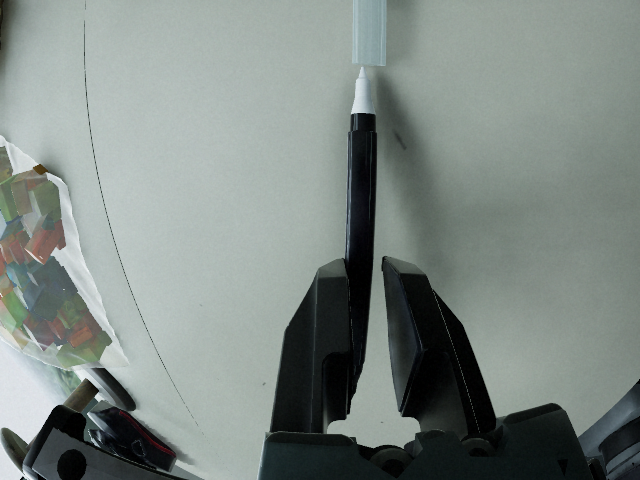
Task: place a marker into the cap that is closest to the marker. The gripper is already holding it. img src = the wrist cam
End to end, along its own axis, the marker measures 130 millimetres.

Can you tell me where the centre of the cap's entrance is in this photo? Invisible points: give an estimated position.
(369, 64)

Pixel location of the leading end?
(363, 66)

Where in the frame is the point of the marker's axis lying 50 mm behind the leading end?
(361, 213)

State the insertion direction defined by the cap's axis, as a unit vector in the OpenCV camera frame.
[0.00, -0.87, -0.50]

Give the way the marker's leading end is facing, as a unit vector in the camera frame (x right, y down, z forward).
[0.01, -0.97, -0.23]

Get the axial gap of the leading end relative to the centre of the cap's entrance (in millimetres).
0.5 mm

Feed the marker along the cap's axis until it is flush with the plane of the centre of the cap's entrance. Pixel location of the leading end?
(363, 64)

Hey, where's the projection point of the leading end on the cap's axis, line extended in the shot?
(369, 66)

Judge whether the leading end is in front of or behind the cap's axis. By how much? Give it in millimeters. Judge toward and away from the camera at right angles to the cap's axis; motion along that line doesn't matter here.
Hard to tell from this view: somewhere between 13.0 mm in front and 10.0 mm behind. A closer look or another angle would help.

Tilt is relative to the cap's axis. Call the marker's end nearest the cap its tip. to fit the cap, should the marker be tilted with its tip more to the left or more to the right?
right

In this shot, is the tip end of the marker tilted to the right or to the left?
It's tilted to the left.

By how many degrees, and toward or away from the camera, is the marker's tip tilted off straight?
17 degrees, away from the camera.

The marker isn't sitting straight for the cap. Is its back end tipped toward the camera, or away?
Toward

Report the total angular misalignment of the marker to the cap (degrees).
17 deg
